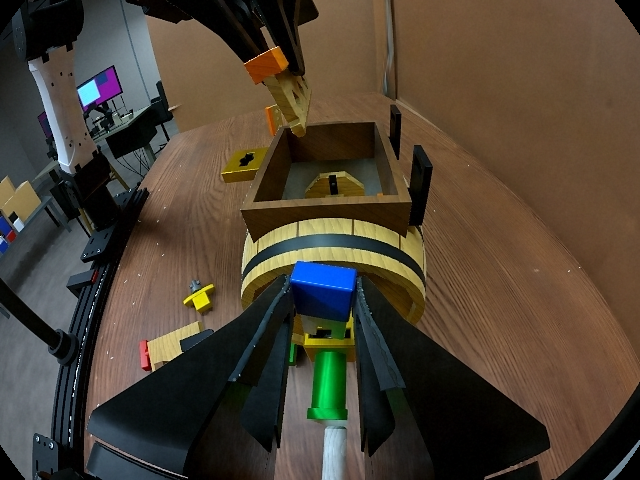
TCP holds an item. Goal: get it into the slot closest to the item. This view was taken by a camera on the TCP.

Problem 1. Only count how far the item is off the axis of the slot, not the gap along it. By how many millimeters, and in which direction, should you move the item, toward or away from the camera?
3.0 mm away from the camera

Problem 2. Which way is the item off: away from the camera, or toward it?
toward

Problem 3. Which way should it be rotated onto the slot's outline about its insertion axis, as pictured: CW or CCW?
CCW

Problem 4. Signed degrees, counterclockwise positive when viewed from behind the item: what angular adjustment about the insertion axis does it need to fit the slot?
+9

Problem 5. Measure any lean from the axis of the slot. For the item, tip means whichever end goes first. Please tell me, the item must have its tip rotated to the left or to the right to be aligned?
To the right.

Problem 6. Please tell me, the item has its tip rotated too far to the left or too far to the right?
Too far to the left.

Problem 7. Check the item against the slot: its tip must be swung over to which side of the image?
Right

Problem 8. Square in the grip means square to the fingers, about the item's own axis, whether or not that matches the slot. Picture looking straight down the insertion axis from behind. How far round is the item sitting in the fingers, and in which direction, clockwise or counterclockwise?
10° clockwise

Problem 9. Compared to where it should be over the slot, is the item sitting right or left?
left

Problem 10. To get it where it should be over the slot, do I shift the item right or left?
right

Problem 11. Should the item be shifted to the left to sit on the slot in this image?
No
